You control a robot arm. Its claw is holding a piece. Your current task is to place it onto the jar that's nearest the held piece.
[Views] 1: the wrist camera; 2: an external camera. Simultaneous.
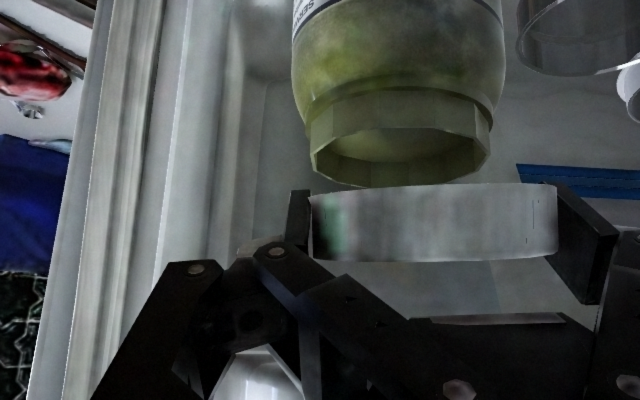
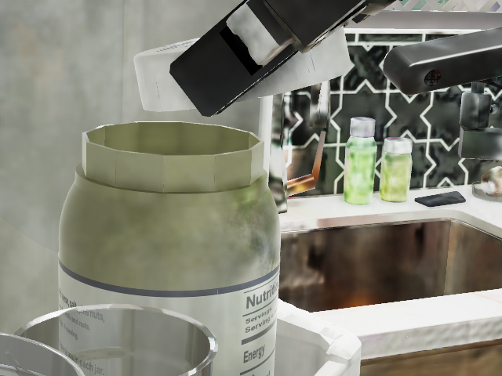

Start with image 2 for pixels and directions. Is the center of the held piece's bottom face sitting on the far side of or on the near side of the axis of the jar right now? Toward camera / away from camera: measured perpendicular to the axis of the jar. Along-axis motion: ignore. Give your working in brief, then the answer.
Image 2: leading end at [246, 87], jar at [173, 136]
Image 1: leading end at [425, 194], jar at [397, 163]
Let g be the gap along the axis, d the offset away from image 2's camera, and s the offset to the right in image 2
s ≈ 26.6 mm
In image 2 it looks 18.0 mm out along the axis: 0.98 g + 0.19 d - 0.01 s = 18.0
In image 1 it looks 8.6 mm across the axis (right is positive): -0.98 d - 0.21 s = 8.6
Solving: g = 21.4 mm, d = -14.5 mm
Answer: near side

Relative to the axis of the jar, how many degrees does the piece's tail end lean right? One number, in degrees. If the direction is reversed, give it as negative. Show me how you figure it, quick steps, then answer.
Leading end at [246, 87]
10 mm back along its center line: [241, 60]
If it were straight, that would be at [247, 59]
The difference has a component of 6.2 px left
At about 2.81 px/mm, that's 6.2 / 2.81 = 2.2 mm
Its tail end leans asin(2.2 / 10) = 13° that way, so its leading end points right
Answer: -13

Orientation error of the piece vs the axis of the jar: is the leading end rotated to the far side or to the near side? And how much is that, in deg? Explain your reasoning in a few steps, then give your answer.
If it were straight, the piece would be seen about 82° from end-on
It's seen about 84° from end-on
Its tail end leans 84 - 82 = 2° to the far side, so its leading end points to the near side
Answer: near side, 2°

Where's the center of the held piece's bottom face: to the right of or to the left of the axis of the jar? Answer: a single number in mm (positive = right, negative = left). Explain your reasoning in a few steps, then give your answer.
Leading end at [246, 87], jar at [173, 136]
Gap along the axis ≈ 21.2 mm
Pushed straight on, it lands at [244, 145]
Its miss has a component of 71.9 px right
Scale that way ≈ 2.7 px/mm
Offset = 71.9 / 2.7 = 26.6 mm
Answer: +26.6
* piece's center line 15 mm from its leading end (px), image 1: [427, 241]
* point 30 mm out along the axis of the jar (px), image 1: [398, 239]
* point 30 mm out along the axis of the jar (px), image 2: [174, 56]
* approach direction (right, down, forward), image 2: [-0.04, 0.97, 0.24]
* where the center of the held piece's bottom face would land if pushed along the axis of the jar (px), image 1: [422, 132]

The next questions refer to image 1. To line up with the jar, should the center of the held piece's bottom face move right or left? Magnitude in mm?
left, 9.3 mm

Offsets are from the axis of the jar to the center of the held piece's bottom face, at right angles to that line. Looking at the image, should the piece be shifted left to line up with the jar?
Yes
